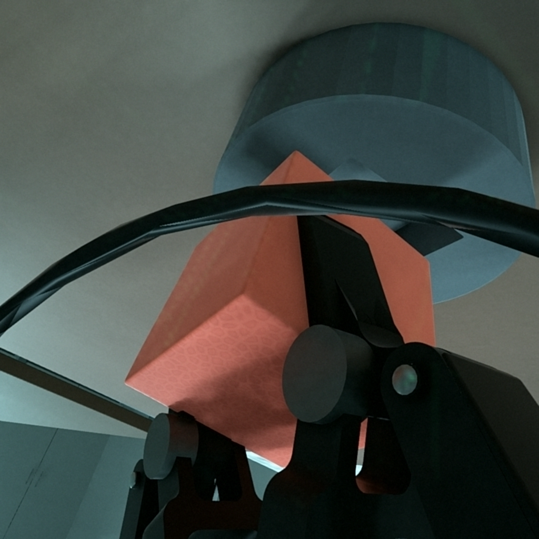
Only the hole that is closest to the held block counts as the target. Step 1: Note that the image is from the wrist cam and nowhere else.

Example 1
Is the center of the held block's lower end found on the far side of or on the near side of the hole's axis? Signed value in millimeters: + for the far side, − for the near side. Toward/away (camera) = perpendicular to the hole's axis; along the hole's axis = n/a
-22
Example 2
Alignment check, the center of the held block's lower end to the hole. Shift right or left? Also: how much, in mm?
right, 19 mm
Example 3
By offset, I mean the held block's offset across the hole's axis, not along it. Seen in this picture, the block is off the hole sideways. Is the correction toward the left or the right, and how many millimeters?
Toward the right, 19 mm
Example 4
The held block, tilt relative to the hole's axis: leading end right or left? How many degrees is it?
left, 1.1°
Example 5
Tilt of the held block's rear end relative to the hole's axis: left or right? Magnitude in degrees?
right, 1.1°
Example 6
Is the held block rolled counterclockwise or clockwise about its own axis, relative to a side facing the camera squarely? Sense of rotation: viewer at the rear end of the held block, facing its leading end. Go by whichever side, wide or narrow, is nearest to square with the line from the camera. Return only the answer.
clockwise
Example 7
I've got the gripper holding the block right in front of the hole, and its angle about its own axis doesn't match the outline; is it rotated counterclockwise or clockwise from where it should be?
It's rotated 3.4° clockwise from where it should be.
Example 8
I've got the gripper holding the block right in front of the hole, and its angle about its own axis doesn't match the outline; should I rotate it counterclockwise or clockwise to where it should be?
Rotate it 3.4° counterclockwise.
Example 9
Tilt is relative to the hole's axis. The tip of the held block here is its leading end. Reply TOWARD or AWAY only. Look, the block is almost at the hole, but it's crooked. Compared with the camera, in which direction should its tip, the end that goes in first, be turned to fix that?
TOWARD
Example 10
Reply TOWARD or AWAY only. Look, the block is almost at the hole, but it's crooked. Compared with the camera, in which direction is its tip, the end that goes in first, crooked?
AWAY
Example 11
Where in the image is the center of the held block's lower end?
(304, 253)
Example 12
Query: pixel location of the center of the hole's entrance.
(357, 232)
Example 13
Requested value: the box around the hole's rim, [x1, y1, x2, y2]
[264, 154, 465, 286]
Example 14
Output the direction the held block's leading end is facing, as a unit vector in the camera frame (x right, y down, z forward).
[0.21, -0.69, 0.69]
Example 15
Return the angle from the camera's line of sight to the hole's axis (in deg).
50.6°
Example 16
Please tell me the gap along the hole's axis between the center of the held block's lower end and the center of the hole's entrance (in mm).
32 mm
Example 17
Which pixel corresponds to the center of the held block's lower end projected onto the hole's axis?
(347, 294)
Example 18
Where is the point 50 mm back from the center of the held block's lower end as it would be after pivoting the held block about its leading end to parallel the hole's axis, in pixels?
(272, 387)
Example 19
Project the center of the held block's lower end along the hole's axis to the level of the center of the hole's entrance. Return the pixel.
(319, 190)
